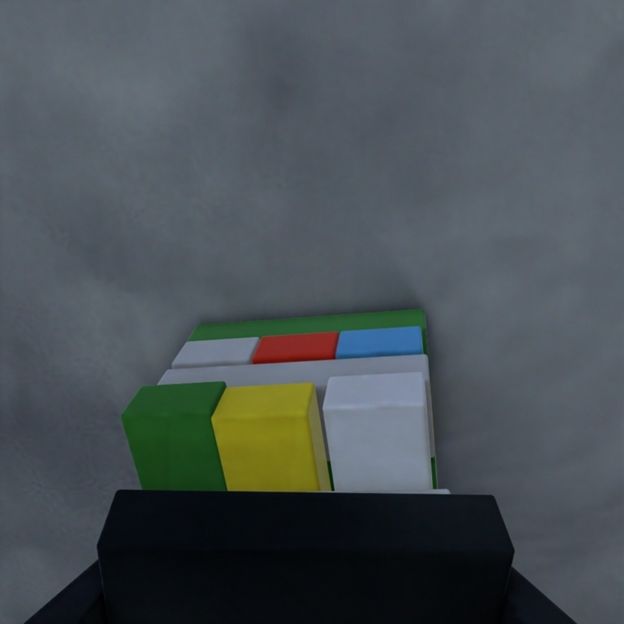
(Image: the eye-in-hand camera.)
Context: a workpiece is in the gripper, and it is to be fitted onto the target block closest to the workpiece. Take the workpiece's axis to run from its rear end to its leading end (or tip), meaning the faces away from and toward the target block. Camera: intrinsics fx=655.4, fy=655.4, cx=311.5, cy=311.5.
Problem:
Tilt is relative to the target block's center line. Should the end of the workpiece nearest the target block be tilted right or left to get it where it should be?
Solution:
right
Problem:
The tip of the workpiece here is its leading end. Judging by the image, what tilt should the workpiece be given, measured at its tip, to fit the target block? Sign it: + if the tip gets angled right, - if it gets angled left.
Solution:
9°
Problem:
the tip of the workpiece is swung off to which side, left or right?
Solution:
left
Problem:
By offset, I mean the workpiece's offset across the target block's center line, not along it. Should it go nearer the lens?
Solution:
No
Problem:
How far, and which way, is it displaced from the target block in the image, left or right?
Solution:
8.9 mm right
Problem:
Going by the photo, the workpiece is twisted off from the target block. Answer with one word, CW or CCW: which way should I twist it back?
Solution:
CCW
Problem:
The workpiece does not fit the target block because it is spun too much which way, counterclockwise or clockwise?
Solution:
clockwise
